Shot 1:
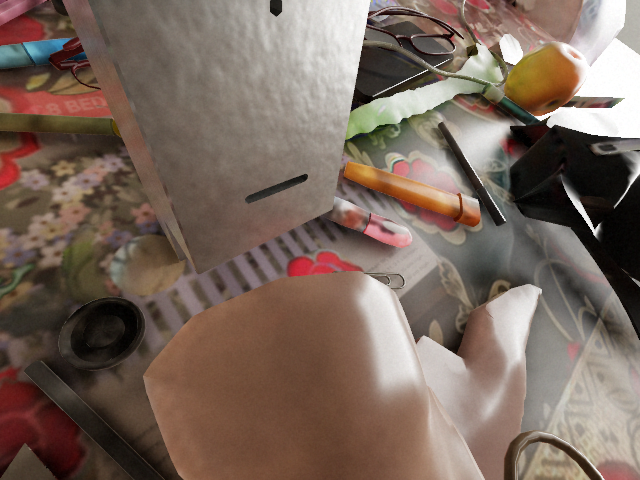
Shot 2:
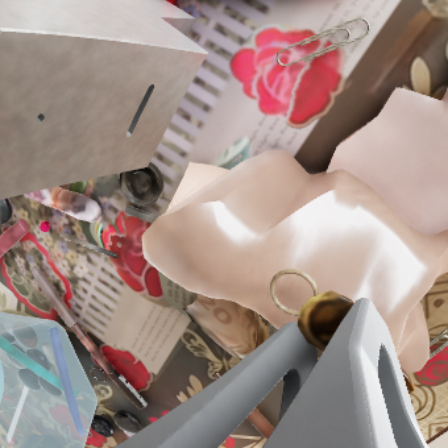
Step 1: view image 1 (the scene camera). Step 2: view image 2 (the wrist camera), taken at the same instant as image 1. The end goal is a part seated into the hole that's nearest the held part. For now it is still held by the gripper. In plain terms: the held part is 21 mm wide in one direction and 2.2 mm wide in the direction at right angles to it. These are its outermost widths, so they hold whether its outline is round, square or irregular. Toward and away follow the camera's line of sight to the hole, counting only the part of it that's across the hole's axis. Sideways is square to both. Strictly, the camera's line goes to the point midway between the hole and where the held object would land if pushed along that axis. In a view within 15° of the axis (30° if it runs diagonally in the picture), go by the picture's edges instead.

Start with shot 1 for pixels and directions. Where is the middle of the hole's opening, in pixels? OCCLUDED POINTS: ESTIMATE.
[278, 188]

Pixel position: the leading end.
[510, 443]

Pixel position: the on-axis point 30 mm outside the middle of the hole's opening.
[347, 253]

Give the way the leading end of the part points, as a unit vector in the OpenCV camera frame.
[-0.61, -0.67, 0.42]

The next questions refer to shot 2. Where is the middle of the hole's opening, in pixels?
[139, 111]

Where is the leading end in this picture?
[274, 275]

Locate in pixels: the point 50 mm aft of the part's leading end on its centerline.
[400, 380]

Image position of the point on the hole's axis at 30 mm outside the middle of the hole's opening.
[196, 163]

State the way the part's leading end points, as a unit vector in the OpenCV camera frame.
[-0.76, -0.65, 0.09]

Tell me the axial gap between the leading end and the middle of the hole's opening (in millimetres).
72.1 mm

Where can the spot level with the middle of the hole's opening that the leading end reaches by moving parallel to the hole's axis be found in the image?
[121, 130]

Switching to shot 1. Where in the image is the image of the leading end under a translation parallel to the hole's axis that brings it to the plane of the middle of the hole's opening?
[253, 183]

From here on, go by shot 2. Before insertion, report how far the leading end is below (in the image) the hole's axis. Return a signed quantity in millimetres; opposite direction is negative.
9.2

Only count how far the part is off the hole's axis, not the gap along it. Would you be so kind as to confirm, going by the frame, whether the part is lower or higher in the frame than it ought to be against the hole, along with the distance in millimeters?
Lower, 9.2 mm

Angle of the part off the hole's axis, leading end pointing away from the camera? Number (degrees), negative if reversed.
-4

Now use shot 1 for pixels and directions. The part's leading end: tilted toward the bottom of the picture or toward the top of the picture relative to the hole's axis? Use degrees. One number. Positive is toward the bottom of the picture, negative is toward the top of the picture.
-3
